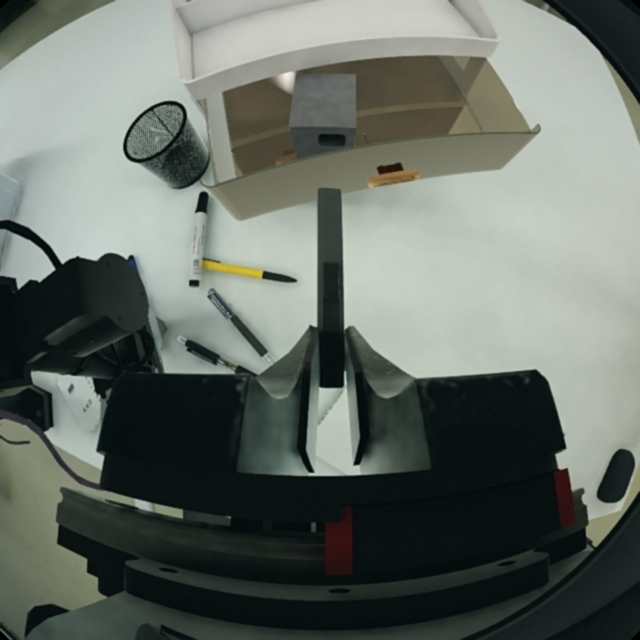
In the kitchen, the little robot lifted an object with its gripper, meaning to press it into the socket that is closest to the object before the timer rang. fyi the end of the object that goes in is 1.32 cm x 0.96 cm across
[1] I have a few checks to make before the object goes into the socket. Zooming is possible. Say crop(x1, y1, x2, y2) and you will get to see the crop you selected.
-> crop(170, 70, 420, 320)
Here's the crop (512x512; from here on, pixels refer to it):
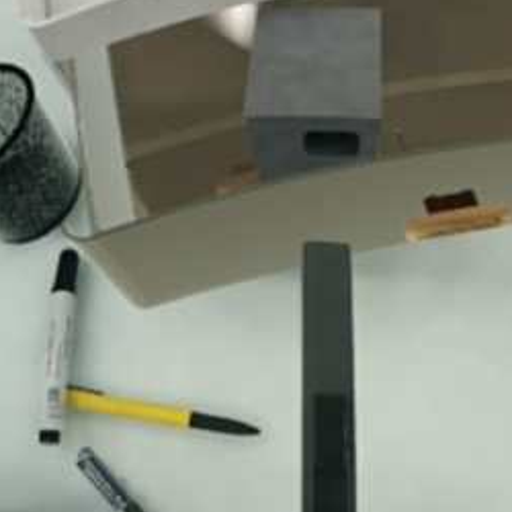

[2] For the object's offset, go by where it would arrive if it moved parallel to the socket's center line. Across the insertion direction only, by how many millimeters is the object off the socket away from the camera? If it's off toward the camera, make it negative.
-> -9.5 mm

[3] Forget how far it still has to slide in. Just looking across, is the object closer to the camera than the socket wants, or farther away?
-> closer

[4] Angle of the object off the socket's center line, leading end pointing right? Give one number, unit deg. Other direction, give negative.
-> -3

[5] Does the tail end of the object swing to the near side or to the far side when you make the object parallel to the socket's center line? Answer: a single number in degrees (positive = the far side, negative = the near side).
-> 5

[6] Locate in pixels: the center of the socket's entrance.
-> (331, 144)

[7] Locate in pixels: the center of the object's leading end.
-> (325, 247)

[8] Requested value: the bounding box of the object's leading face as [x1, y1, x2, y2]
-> [300, 237, 351, 256]

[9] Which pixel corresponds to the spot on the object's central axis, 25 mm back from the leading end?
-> (326, 330)

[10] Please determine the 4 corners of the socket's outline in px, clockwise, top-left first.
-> (301, 131), (360, 132), (359, 156), (304, 155)

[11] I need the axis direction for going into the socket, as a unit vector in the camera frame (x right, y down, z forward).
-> [0.05, -1.00, 0.03]

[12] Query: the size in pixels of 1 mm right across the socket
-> 3.3

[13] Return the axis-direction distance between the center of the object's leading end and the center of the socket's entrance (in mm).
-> 41.8

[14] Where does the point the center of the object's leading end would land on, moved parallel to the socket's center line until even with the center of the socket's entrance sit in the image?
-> (331, 126)
